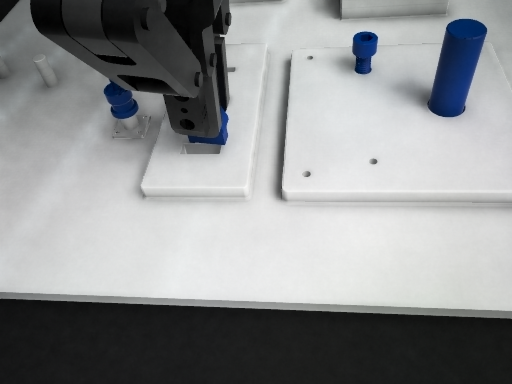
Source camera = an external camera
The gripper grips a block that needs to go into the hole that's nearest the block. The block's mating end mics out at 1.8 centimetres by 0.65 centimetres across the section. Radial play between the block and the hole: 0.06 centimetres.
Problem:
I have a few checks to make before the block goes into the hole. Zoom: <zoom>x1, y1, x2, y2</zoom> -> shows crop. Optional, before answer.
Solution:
<zoom>150, 100, 260, 210</zoom>
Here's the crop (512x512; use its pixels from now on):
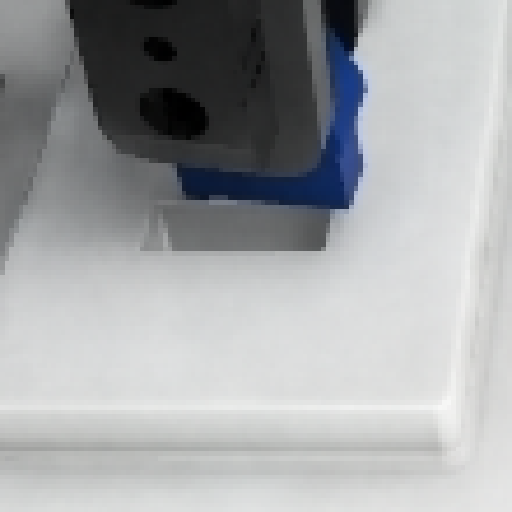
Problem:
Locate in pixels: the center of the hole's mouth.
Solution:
x=236, y=225
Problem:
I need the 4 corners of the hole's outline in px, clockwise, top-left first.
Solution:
x=152, y=201, x=333, y=199, x=323, y=250, x=138, y=252
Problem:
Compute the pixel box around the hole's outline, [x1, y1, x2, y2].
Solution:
[138, 199, 333, 252]
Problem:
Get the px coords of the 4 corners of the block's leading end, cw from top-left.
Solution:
x=201, y=151, x=364, y=164, x=349, y=210, x=183, y=195
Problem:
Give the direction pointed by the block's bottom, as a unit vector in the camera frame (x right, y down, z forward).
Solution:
[0.10, 0.60, 0.80]
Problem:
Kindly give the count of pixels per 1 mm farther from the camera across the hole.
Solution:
6.5
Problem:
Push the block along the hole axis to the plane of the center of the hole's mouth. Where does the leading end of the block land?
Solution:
x=277, y=194
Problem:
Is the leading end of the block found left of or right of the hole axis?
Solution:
Right
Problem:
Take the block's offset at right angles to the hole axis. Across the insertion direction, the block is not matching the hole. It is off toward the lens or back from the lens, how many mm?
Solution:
Back from the lens, 3.2 mm.
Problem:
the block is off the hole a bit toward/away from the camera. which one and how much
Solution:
away, 3.2 mm
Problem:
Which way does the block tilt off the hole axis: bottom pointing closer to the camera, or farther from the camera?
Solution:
Farther
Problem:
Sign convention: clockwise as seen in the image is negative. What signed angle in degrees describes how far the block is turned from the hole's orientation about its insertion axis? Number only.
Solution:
-7
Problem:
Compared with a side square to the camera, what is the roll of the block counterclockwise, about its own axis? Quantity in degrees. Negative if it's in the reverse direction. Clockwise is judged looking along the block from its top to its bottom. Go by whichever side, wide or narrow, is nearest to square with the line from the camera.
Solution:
-26
